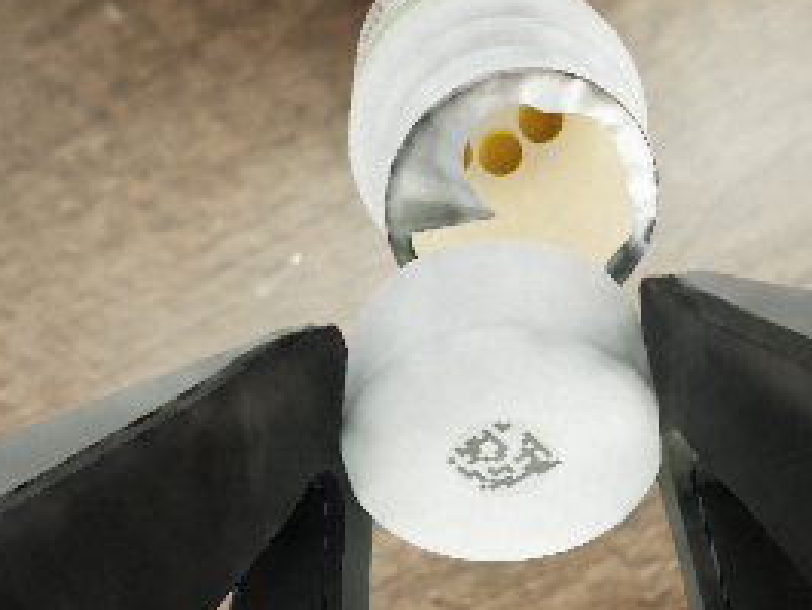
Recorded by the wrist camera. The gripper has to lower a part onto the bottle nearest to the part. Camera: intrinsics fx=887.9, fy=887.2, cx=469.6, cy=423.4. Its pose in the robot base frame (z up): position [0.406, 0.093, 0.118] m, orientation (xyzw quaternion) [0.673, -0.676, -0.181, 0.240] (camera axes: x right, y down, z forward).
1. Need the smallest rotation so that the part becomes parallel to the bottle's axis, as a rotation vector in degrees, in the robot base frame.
[3, 7, 0]

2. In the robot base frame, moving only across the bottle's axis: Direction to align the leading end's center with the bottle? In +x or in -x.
+x

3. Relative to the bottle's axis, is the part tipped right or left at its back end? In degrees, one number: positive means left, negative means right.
5

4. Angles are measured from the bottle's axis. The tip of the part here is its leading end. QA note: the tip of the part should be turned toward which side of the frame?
Left

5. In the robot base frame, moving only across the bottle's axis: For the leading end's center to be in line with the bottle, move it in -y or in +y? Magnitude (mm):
-y, 2.0 mm

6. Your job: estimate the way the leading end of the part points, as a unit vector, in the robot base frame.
[0.12, -0.06, -0.99]

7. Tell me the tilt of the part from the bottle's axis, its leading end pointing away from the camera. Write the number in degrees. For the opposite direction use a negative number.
-6

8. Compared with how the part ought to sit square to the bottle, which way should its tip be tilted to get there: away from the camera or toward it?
Away from the camera

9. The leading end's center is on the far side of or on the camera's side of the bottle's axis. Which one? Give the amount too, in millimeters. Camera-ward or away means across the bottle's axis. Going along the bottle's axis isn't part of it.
Far side, 11.9 mm
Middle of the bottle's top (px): (523, 214)
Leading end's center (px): (496, 366)
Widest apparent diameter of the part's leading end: 296 px
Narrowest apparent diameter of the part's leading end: 234 px
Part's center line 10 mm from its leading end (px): (501, 444)
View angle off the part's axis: 38°
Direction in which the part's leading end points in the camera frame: [-0.02, -0.66, 0.75]
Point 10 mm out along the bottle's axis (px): (541, 266)
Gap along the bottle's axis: 2.3 mm
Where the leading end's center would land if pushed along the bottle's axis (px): (493, 352)
